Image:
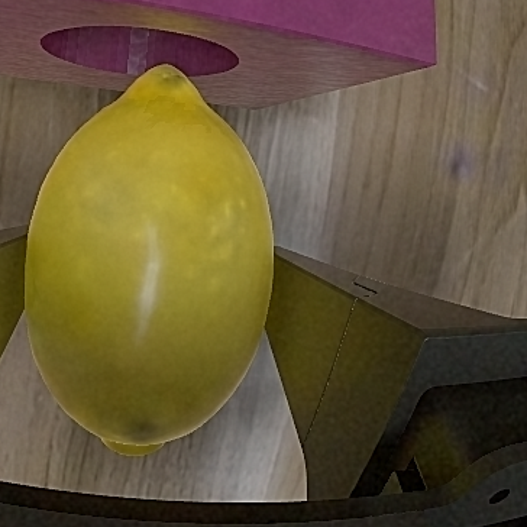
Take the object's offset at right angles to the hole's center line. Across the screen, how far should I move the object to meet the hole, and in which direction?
6 mm to the left

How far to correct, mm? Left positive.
6 mm

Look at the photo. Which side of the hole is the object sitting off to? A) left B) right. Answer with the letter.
B

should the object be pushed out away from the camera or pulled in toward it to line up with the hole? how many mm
pulled in toward the camera, 3 mm

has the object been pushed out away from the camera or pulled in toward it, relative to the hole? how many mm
pushed out away from the camera, 3 mm

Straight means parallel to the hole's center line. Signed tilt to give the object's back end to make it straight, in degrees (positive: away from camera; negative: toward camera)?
-9°

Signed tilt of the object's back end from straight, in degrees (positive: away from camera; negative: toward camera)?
+9°
